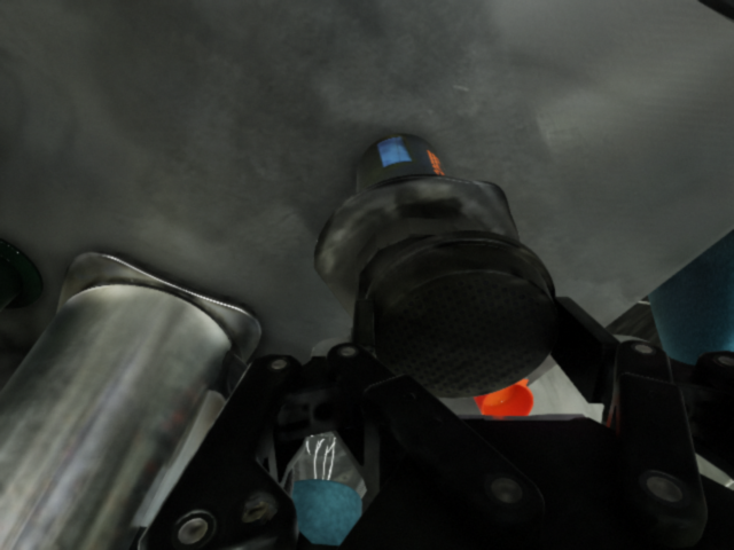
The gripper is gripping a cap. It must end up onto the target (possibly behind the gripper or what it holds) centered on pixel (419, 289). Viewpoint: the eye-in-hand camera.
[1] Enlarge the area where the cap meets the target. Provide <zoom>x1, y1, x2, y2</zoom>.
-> <zoom>270, 100, 590, 420</zoom>
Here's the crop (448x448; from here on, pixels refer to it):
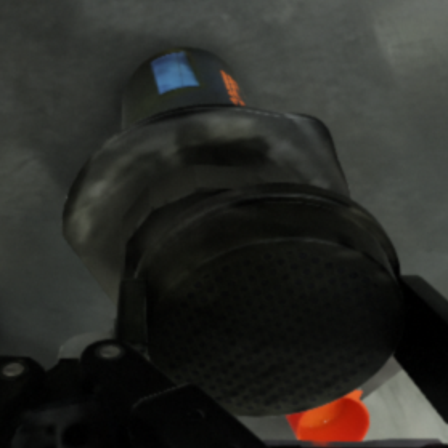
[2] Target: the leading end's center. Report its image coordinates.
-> [262, 292]
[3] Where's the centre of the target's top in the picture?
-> [210, 265]
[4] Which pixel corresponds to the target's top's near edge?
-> [191, 188]
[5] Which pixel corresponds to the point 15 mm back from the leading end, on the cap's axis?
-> [271, 330]
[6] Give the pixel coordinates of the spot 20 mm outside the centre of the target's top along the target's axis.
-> [217, 304]
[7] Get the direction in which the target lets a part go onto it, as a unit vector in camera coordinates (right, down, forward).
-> [-0.01, -0.60, 0.80]
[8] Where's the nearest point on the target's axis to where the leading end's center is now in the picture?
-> [221, 328]
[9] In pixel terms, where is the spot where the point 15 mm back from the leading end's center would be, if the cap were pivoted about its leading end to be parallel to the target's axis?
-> [272, 329]
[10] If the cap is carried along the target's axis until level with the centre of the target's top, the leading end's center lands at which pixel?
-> [245, 230]
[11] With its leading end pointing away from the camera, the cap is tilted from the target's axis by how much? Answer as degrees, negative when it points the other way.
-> -1
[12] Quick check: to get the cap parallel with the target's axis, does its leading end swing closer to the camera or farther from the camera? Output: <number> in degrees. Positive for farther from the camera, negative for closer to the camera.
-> 1
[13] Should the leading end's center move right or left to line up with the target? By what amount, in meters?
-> left, 0.0137 m
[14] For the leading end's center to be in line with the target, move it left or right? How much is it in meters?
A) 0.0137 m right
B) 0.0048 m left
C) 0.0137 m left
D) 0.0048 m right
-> C
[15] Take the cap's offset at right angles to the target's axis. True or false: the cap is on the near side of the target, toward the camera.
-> True
